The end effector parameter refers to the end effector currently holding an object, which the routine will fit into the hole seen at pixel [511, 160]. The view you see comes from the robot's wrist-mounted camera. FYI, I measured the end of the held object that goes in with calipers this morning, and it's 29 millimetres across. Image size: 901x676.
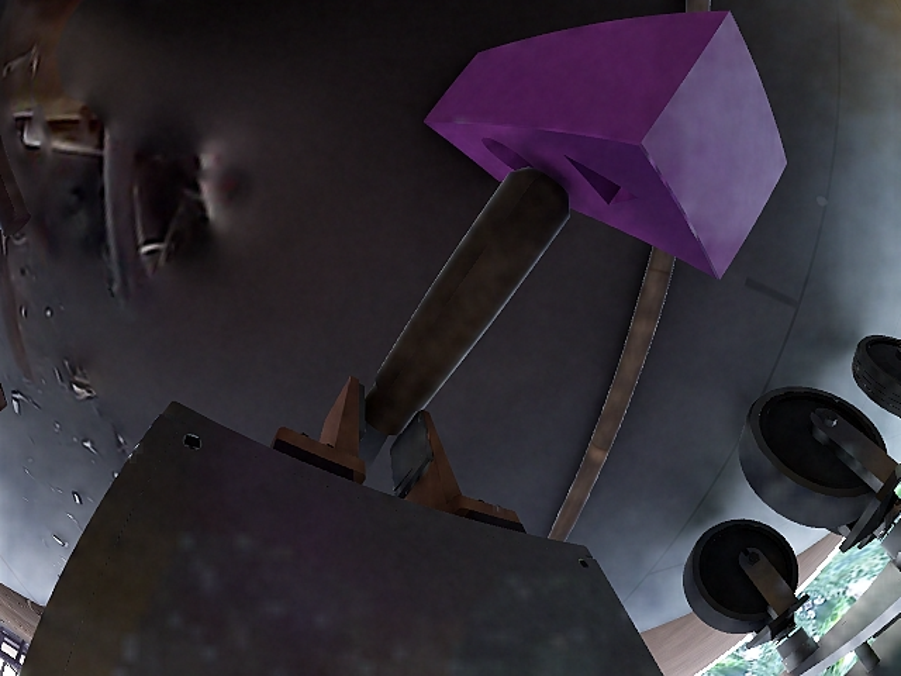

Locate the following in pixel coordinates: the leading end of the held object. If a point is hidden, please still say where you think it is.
(547, 182)

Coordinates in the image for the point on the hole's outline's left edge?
(481, 139)

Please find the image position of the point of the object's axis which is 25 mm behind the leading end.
(511, 233)

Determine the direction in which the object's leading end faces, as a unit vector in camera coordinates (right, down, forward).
[0.56, -0.79, -0.24]

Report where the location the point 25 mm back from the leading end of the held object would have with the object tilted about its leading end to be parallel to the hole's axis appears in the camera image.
(510, 233)

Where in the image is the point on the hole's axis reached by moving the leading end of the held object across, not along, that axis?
(507, 166)

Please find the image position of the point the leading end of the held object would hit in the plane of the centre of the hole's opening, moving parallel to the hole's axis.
(553, 175)

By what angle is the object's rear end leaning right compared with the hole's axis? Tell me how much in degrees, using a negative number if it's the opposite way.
0.7

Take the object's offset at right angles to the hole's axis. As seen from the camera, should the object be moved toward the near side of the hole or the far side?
far
